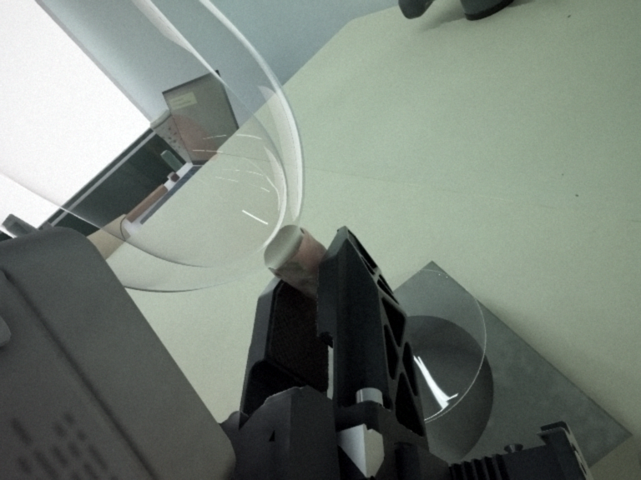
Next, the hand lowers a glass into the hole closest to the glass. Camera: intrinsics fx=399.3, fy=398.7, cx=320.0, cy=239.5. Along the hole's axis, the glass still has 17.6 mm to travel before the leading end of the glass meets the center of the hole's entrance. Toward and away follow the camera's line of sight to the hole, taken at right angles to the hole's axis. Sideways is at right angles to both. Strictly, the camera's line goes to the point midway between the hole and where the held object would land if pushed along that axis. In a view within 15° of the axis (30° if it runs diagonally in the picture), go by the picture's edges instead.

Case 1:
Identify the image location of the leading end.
(405, 341)
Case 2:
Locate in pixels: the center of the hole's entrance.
(406, 386)
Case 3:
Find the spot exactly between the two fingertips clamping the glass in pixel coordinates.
(325, 244)
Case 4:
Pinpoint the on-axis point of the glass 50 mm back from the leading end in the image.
(335, 287)
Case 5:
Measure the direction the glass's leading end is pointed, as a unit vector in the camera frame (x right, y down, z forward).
[0.62, 0.53, 0.58]
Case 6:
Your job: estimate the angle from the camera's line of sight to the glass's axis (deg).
37°
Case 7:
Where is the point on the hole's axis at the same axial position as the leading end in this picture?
(389, 368)
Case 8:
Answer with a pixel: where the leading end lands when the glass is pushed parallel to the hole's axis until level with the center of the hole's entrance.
(420, 360)
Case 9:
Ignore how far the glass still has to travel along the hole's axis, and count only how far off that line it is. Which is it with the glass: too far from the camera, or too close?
Too far from the camera, 5 mm.
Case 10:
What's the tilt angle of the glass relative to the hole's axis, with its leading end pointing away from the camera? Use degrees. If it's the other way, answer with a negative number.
1
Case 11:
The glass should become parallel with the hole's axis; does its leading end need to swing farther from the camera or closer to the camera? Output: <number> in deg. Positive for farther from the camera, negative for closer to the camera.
-1
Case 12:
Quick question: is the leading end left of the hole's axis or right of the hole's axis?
right
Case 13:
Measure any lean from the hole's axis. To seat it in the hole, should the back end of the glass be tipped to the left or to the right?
right
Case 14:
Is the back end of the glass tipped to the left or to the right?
left
